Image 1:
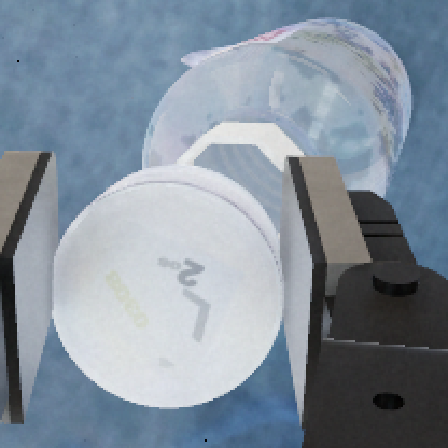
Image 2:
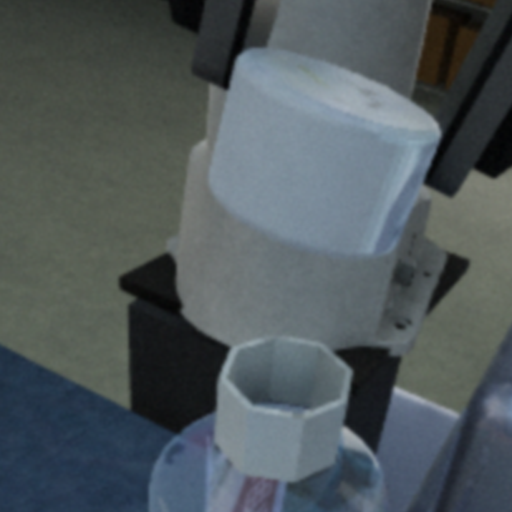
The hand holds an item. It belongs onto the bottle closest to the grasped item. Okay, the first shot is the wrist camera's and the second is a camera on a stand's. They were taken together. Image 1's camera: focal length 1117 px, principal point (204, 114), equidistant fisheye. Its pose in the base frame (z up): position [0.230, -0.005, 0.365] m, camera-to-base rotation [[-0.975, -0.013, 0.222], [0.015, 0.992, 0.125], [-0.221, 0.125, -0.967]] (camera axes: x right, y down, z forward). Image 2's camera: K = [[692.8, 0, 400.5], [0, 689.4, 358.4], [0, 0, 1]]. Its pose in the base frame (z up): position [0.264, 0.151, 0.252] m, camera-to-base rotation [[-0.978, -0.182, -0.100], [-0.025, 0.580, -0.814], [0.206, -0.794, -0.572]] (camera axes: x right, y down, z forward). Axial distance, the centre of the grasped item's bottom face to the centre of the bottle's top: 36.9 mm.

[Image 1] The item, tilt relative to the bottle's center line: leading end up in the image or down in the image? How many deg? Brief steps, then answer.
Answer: Leading end at (178, 267)
20 mm back along its center line: (165, 295)
If it were straight, that would be at (143, 304)
The difference has a component of 9.1 px up in the image
At about 6.81 px/mm, that's 9.1 / 6.81 = 1.3 mm
Its tail end leans asin(1.3 / 20) = 4° that way, so its leading end points down in the image
So: 4° down
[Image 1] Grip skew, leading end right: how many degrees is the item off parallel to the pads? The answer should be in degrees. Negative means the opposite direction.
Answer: 5
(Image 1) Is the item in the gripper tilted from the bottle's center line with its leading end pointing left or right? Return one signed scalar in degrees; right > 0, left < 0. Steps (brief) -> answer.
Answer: Leading end at (178, 267)
20 mm back along its center line: (165, 295)
If it were straight, that would be at (143, 304)
The difference has a component of 21.5 px right
At about 6.91 px/mm, that's 21.5 / 6.91 = 3.1 mm
Its tail end leans asin(3.1 / 20) = 9° that way, so its leading end points left
So: -9
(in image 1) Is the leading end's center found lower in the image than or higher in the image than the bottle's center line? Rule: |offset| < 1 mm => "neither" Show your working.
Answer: Leading end at (178, 267), bottle at (229, 203)
Gap along the axis ≈ 36.9 mm
Pushed straight on, it lands at (225, 217)
Its miss has a component of 14.1 px down in the image
Scale that way ≈ 5.18 px/mm
Offset = 14.1 / 5.18 = 2.7 mm
So: Lower
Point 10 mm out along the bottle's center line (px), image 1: (218, 214)
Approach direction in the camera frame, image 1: [0.22, -0.13, 0.97]
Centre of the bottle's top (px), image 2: (287, 373)
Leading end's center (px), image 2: (304, 212)
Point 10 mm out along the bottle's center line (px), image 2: (293, 333)
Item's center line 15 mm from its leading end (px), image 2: (332, 128)
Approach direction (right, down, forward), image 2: [-0.21, 0.79, 0.57]
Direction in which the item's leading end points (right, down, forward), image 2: [-0.36, 0.79, 0.50]
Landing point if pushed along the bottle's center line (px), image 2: (281, 380)
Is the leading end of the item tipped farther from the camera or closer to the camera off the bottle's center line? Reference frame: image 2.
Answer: Closer
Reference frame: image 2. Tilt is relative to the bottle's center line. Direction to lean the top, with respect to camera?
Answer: Toward the camera.
